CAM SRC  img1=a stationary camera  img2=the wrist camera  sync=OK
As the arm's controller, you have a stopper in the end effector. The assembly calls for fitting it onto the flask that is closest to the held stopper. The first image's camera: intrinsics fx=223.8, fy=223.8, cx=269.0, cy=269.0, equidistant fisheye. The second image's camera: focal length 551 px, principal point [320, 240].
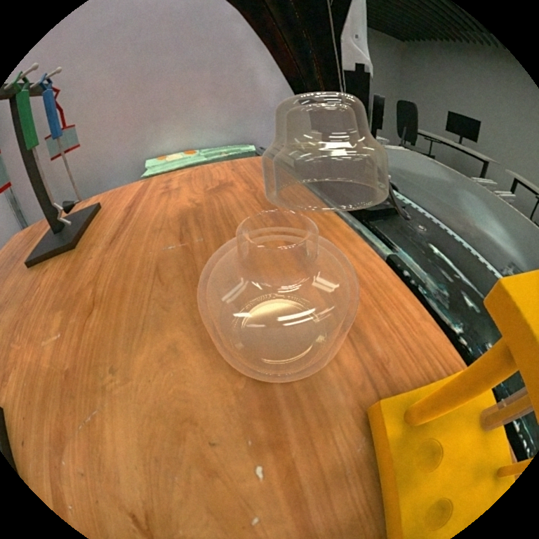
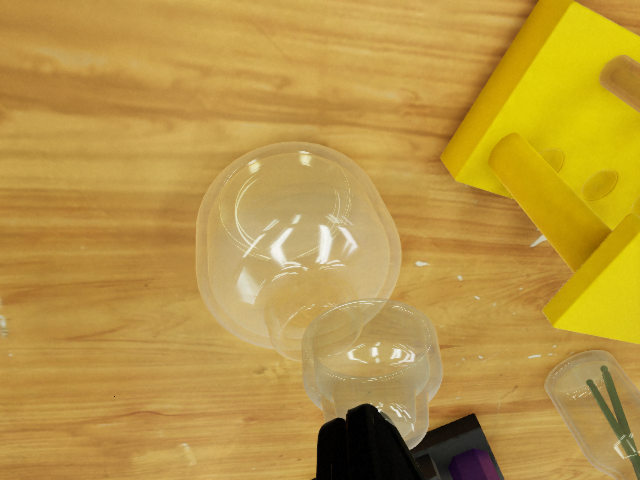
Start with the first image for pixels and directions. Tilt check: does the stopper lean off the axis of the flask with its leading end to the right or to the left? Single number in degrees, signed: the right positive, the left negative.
7
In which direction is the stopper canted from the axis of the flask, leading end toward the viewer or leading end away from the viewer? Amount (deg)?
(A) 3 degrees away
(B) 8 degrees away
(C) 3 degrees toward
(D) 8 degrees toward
D
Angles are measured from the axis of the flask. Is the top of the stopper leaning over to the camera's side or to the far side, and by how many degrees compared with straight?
To the far side, 8 degrees.
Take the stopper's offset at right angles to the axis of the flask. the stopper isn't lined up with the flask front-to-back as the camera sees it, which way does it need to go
back, away from the camera
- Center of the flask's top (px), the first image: [277, 226]
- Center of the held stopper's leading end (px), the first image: [327, 192]
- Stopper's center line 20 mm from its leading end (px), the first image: [321, 129]
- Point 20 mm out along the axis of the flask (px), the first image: [275, 173]
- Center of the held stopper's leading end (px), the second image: [368, 342]
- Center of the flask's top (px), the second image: [318, 334]
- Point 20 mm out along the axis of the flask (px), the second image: [331, 386]
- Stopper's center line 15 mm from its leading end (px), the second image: [373, 386]
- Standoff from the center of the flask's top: 15.4 mm
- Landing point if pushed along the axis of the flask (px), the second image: [355, 303]
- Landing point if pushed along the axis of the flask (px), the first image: [322, 232]
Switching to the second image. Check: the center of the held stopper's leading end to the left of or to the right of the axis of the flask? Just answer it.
Right
